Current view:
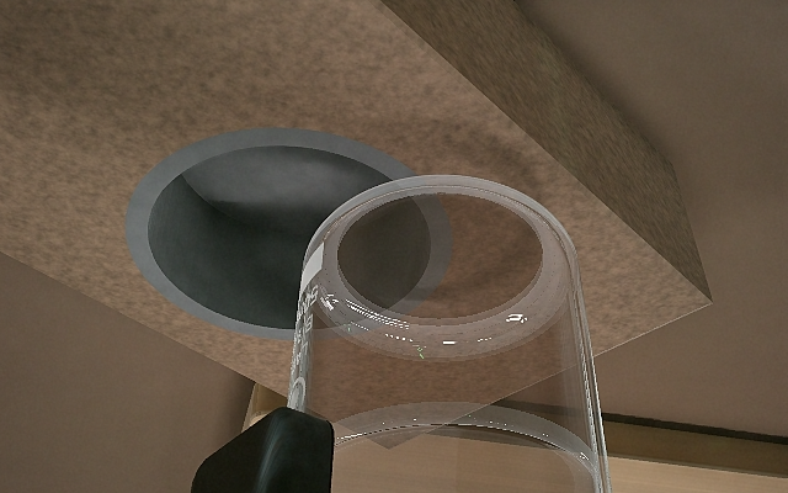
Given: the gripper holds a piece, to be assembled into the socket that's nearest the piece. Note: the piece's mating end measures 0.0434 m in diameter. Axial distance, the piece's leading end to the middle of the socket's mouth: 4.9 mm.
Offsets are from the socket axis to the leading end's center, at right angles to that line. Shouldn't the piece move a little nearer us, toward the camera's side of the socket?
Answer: No
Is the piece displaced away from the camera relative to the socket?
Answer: No
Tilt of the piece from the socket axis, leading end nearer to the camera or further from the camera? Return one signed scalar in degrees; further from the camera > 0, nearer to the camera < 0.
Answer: 1
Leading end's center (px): [439, 257]
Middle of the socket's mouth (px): [290, 248]
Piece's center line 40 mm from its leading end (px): [442, 486]
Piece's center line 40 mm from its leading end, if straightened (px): [451, 488]
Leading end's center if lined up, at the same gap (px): [288, 271]
